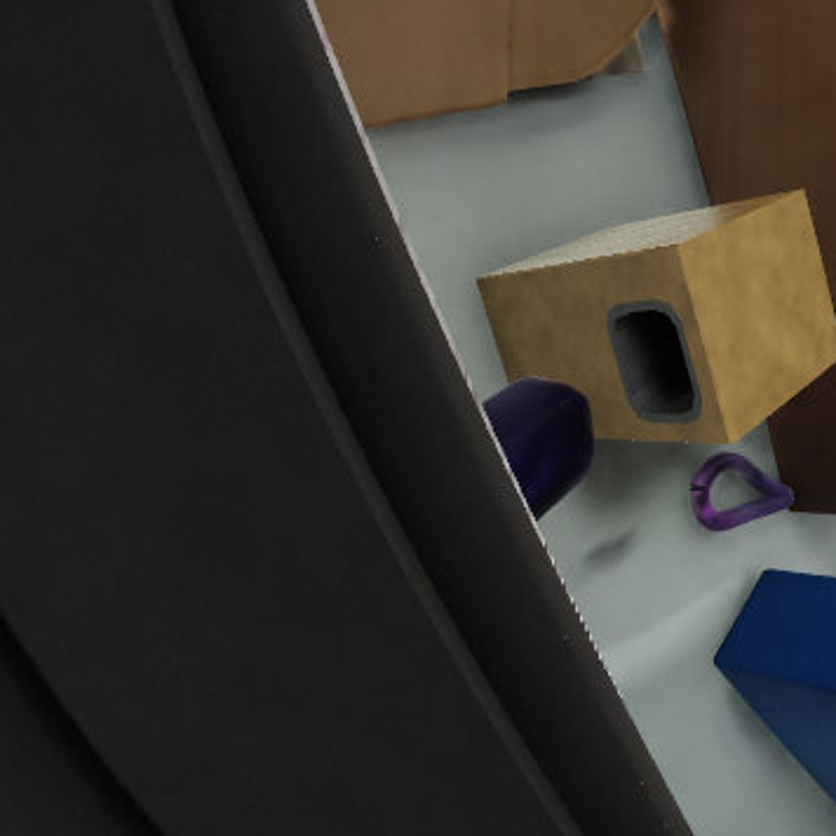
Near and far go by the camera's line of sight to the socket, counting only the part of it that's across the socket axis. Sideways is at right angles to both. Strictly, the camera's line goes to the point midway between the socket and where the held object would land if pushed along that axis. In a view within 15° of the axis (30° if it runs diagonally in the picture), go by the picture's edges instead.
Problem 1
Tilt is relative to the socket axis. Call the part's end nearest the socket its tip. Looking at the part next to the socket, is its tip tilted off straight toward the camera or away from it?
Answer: Its tip is tilted off away from the camera.

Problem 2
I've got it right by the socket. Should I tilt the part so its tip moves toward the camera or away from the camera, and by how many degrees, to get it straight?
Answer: Tip toward the camera, 4°

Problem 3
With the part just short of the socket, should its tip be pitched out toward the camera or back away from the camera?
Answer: Out toward the camera

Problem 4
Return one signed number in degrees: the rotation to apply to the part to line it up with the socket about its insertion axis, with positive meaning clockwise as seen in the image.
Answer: -15

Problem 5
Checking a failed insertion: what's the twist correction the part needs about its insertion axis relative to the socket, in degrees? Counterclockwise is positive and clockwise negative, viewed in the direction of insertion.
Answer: 15°

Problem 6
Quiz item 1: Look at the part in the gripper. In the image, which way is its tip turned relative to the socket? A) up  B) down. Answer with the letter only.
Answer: A

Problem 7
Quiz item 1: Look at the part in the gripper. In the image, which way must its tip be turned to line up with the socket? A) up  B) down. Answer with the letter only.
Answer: B

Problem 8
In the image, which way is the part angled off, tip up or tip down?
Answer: Tip up
